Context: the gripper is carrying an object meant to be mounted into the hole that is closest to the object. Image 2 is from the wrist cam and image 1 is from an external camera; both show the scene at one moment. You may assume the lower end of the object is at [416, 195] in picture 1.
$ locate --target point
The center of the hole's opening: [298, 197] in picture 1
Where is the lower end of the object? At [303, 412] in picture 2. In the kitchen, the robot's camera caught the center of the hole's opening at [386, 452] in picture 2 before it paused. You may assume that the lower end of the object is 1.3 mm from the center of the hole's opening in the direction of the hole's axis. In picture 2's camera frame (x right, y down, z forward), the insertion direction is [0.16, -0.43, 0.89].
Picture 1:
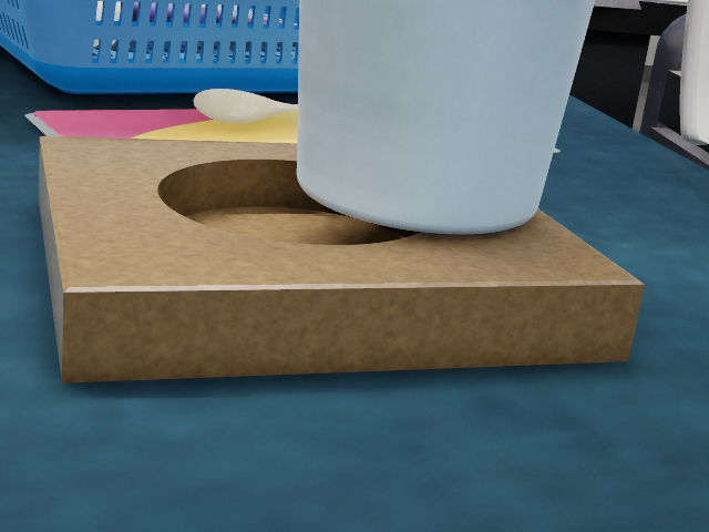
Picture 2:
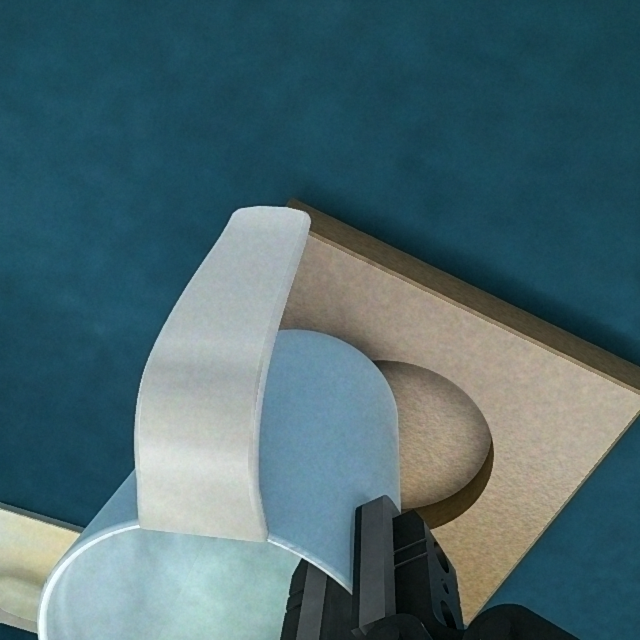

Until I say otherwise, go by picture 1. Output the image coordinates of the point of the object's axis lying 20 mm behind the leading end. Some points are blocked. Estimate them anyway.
[426, 121]

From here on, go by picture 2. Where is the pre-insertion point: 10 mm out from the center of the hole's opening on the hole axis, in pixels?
[384, 470]

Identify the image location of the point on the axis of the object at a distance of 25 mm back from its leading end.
[288, 455]

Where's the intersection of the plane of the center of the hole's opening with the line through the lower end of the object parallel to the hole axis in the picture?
[304, 410]

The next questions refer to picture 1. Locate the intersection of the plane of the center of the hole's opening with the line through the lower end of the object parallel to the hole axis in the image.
[415, 200]

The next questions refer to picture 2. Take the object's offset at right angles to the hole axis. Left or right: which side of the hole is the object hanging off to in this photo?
left

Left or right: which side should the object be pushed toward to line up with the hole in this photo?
right

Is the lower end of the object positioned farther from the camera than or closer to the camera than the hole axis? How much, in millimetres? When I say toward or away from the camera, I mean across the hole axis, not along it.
8.9 mm closer

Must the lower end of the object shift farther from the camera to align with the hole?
Yes

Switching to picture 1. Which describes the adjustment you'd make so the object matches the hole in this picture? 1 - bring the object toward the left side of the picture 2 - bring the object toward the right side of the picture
1

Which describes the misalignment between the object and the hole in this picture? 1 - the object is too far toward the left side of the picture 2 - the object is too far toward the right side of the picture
2

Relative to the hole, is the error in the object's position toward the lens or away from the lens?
Away from the lens
